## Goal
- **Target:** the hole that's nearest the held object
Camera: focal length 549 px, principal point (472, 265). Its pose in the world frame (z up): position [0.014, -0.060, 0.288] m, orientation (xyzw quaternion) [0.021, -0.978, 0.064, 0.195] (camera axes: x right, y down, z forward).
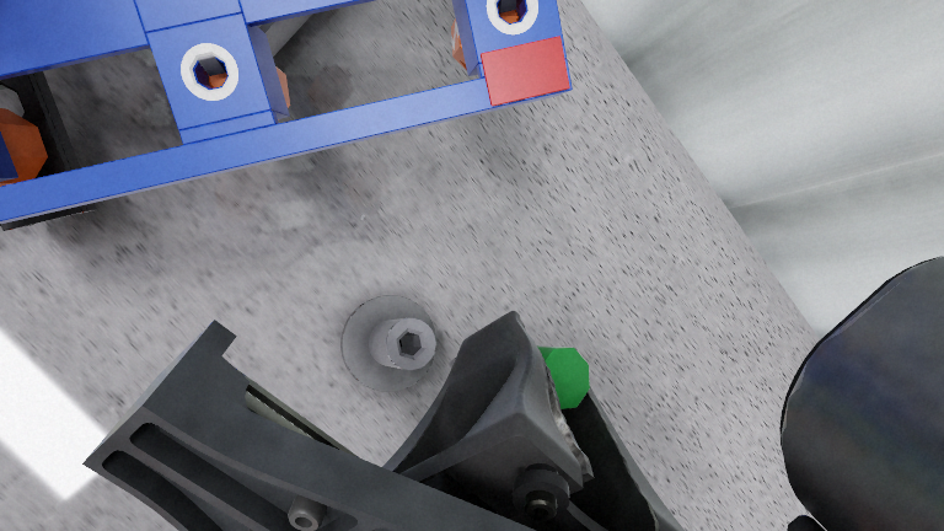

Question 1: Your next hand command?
Tilt the held object's rear end 4° towards the camera, pivoting on its leading end. Shift the held object 6 mm up in the image and 10 mm towards the camera. Then push it straight in.

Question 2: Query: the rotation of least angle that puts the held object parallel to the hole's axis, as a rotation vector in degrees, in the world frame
[0, 4, 0]

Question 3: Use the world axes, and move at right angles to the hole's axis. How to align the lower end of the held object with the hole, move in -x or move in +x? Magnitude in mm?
+x, 9 mm

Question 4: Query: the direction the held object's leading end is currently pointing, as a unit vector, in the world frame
[0.07, 0.00, -1.00]

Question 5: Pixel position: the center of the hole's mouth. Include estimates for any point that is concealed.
(411, 344)

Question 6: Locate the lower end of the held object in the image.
(452, 364)

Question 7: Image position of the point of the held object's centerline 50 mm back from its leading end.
(522, 372)

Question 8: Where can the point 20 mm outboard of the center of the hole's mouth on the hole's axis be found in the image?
(425, 344)
